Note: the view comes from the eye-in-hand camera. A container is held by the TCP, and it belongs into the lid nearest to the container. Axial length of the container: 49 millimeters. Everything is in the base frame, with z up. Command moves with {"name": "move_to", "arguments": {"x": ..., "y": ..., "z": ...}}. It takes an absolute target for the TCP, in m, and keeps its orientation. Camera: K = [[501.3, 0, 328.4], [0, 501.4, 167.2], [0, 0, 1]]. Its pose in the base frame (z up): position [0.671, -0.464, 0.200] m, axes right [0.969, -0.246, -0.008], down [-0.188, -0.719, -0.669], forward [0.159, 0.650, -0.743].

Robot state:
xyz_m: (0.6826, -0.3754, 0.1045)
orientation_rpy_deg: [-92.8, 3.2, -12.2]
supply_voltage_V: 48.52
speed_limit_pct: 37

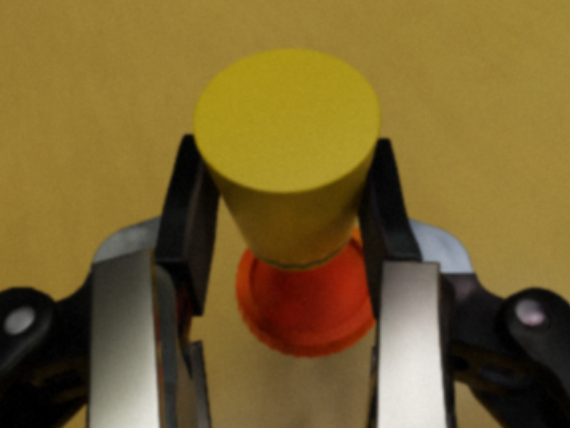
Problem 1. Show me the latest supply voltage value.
48.52 V
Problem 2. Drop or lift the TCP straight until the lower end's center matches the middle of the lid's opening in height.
{"name": "move_to", "arguments": {"x": 0.6826, "y": -0.3754, "z": 0.0842}}
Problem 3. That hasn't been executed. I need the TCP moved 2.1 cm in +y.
{"name": "move_to", "arguments": {"x": 0.6826, "y": -0.3544, "z": 0.1045}}
